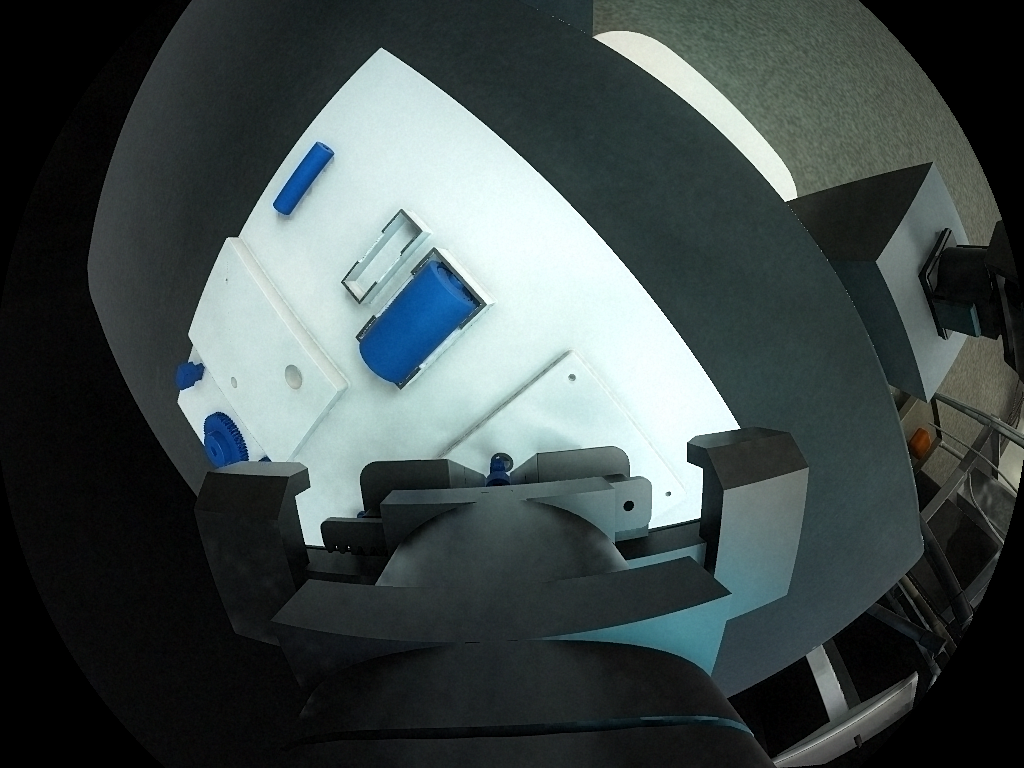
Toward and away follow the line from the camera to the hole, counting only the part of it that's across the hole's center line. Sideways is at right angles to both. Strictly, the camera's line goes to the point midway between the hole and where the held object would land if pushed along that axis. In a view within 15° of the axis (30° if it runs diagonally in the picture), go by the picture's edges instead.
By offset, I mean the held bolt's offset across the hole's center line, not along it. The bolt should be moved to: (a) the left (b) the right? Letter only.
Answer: b
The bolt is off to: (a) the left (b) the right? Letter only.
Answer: a
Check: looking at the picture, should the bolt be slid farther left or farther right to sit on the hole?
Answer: Farther right
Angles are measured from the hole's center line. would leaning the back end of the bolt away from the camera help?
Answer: yes
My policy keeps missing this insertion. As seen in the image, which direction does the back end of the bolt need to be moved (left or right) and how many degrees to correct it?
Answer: Left, 10 degrees
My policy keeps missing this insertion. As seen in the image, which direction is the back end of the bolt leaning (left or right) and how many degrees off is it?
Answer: Right, 10 degrees
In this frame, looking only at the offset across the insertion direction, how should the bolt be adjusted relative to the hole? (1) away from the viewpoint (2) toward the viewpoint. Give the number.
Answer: 1
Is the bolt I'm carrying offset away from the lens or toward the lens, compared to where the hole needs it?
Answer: It's offset toward the lens.
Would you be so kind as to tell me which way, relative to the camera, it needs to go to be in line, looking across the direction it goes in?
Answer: Away from the camera
